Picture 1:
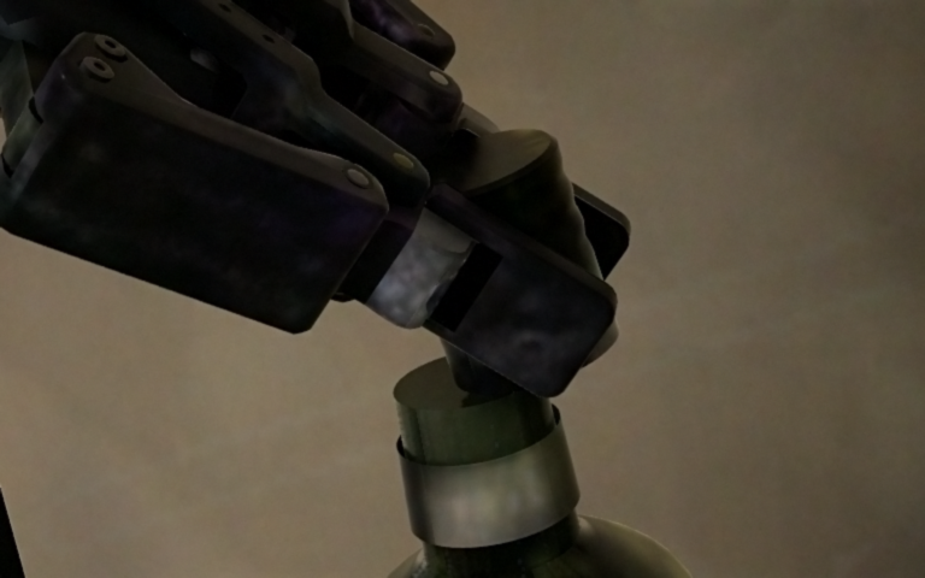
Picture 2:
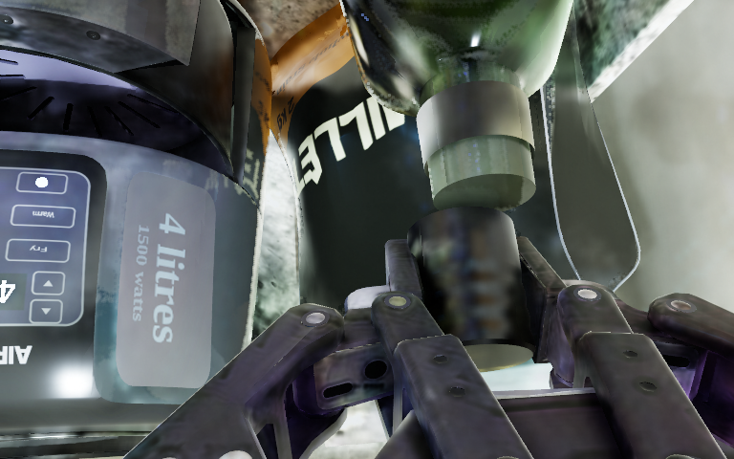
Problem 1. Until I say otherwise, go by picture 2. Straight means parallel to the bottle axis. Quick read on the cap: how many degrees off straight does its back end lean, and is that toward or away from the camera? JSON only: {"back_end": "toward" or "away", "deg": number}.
{"back_end": "toward", "deg": 7}
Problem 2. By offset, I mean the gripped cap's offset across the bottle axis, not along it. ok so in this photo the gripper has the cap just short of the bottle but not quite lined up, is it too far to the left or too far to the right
too far to the left
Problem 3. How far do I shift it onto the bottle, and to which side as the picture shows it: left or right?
8 mm to the right
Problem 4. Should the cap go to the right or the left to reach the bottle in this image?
The right
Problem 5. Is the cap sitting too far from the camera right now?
Yes
